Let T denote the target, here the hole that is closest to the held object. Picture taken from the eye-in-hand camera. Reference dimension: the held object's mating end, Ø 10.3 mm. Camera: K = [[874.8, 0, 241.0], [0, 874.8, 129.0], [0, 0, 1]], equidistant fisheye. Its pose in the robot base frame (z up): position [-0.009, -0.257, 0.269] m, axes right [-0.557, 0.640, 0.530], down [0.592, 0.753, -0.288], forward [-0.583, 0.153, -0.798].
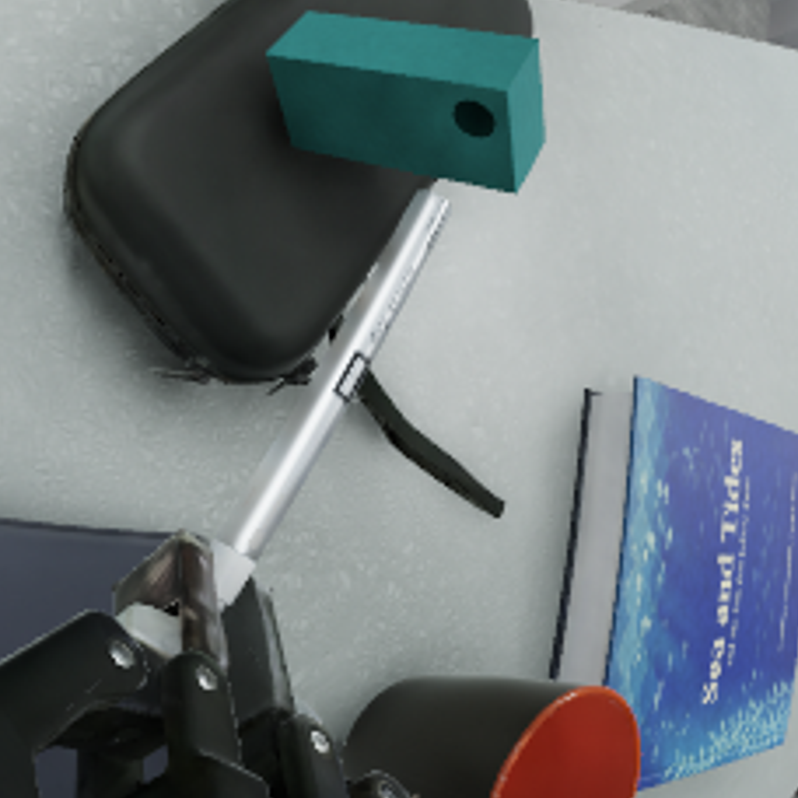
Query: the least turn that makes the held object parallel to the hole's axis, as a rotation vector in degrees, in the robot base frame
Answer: [0, -5, -8]
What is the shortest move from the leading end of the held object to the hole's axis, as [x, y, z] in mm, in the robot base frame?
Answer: [0.0, -6.0, 5.3]
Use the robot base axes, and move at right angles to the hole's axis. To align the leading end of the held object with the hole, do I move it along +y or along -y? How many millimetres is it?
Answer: 6.0 mm -y
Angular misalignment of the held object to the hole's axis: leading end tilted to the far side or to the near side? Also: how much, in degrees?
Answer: 8 deg to the near side
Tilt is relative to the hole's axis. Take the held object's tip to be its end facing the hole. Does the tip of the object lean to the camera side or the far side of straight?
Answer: It leans to the camera side, by 8°.
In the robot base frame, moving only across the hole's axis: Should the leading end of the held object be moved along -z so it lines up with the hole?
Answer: no
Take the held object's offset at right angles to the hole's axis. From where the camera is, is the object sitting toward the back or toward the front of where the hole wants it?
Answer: back
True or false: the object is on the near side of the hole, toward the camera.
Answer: False
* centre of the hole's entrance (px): (474, 119)
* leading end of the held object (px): (433, 202)
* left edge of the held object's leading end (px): (416, 192)
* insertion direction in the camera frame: [0.56, -0.59, 0.58]
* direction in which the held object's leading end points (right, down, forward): [0.51, -0.71, 0.49]
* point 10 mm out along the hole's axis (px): (459, 142)
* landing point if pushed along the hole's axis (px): (472, 141)
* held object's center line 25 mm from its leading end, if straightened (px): (388, 270)
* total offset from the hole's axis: 8.0 mm
